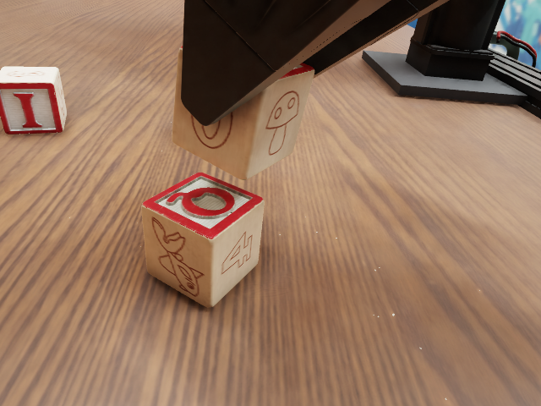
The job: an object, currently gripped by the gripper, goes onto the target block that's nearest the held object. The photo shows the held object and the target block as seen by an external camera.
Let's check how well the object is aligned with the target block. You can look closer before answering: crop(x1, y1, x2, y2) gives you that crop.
crop(10, 20, 330, 340)
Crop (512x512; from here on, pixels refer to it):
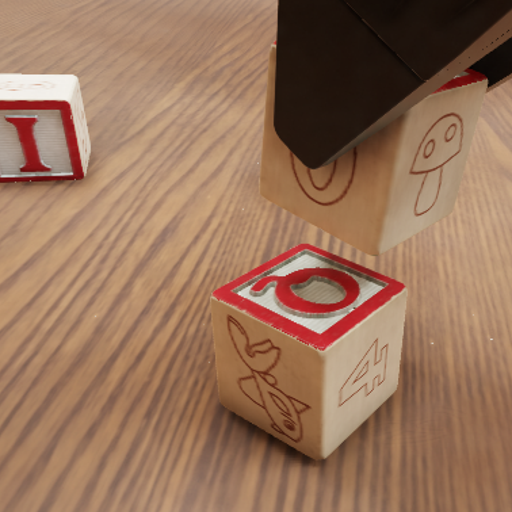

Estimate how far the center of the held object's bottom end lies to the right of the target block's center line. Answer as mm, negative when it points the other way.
9.2

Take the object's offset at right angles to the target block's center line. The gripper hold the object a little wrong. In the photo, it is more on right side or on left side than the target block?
Right side

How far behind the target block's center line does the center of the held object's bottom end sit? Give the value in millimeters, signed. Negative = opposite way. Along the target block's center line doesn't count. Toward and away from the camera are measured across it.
8.5

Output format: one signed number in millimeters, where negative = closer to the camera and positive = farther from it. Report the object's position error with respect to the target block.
8.5

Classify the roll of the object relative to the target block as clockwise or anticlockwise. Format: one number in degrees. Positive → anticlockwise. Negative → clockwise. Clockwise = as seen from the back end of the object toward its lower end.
-1

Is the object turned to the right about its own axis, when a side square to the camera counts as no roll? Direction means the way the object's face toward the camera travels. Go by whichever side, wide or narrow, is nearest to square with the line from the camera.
no

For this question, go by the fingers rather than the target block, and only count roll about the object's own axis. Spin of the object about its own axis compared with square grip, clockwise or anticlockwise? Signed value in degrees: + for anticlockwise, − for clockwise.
0

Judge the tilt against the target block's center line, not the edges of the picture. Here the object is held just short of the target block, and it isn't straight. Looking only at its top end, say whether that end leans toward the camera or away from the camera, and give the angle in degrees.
Toward the camera, 2°

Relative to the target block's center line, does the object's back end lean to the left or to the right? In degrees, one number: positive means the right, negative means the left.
6

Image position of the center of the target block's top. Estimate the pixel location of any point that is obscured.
(312, 288)

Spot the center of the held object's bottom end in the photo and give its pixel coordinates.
(359, 204)

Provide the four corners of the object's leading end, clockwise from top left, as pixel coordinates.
(254, 194), (347, 160), (454, 213), (374, 260)

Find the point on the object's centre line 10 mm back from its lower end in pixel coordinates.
(367, 160)

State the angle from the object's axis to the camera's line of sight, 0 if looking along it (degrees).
63

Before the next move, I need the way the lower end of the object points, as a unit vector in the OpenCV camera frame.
[-0.21, 0.81, 0.55]

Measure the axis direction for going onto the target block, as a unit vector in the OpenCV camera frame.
[-0.10, 0.84, 0.54]

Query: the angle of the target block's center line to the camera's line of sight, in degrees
57

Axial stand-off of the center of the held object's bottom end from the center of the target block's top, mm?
15.9 mm

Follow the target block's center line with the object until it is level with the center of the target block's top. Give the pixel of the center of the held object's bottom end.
(355, 269)
